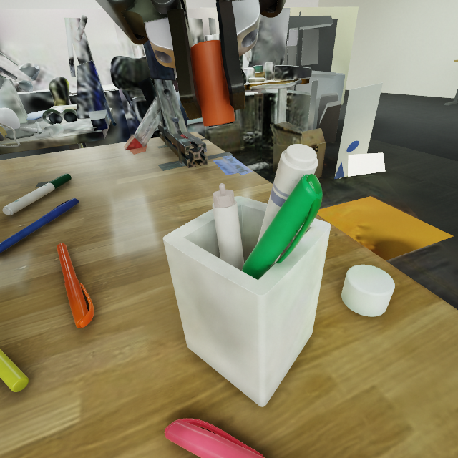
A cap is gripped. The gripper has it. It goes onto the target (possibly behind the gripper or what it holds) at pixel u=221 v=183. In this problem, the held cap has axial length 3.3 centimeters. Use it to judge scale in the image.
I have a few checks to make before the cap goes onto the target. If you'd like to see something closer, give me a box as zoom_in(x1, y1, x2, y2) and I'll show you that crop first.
zoom_in(120, 10, 310, 200)
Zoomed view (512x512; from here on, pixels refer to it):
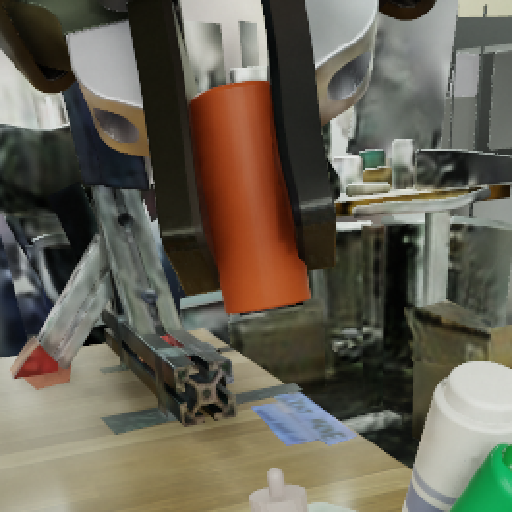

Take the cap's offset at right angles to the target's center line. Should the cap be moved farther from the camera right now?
No

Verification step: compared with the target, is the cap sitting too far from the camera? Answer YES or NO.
YES

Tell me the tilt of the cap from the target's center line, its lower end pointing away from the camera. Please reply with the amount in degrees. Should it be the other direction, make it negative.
-7.2

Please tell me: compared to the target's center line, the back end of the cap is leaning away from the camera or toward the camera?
away
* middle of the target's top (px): [274, 469]
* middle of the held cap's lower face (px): [268, 306]
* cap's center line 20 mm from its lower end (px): [248, 182]
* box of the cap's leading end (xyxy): [226, 298, 311, 314]
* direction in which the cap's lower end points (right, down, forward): [0.16, 0.89, 0.43]
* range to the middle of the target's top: 14.6 cm
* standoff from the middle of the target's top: 31.1 mm
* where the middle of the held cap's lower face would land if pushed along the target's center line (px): [280, 465]
